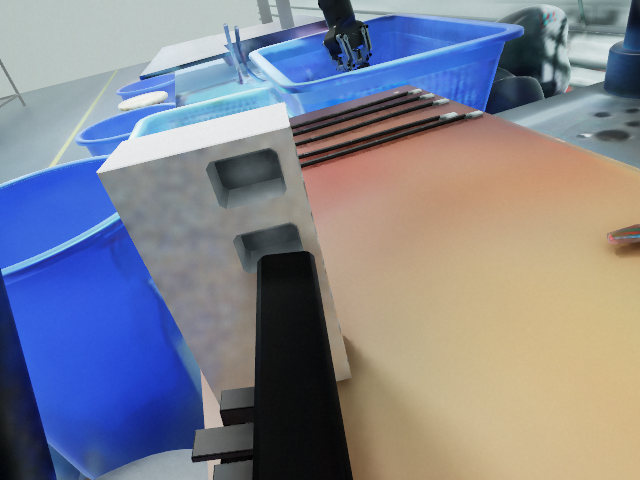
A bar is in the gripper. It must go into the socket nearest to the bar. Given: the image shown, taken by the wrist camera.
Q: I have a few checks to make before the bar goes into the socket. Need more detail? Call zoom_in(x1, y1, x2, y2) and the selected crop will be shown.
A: zoom_in(180, 160, 410, 390)
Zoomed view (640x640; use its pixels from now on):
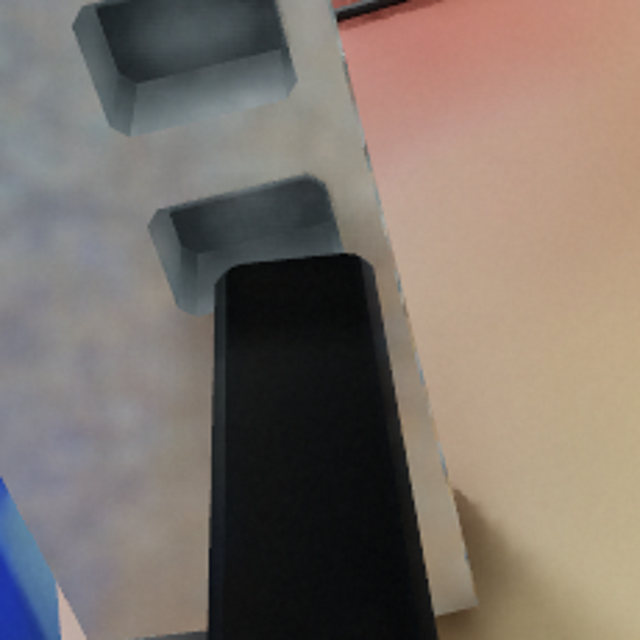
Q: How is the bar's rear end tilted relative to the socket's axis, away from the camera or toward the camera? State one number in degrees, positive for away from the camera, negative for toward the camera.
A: 1
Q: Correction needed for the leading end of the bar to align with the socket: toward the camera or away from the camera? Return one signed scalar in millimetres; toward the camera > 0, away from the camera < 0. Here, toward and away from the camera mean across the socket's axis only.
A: 2.0
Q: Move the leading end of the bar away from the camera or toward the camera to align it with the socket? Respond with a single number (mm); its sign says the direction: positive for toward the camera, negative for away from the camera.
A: 2.0
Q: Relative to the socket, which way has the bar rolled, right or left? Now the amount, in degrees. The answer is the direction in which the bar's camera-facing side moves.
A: Right, 9°
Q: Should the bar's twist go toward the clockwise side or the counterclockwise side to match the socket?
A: counterclockwise
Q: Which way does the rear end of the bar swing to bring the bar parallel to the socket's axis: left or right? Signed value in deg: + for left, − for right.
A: -1
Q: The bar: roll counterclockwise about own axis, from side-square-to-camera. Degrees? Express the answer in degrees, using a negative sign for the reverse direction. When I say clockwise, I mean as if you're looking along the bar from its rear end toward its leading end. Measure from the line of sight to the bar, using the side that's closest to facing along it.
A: 2
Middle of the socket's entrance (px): [250, 247]
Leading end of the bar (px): [297, 294]
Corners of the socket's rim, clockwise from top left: [142, 213], [322, 169], [351, 279], [182, 320]
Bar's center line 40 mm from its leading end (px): [321, 604]
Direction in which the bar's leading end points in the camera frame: [-0.11, -0.54, 0.84]
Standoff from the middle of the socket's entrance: 6.7 mm
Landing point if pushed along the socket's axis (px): [294, 259]
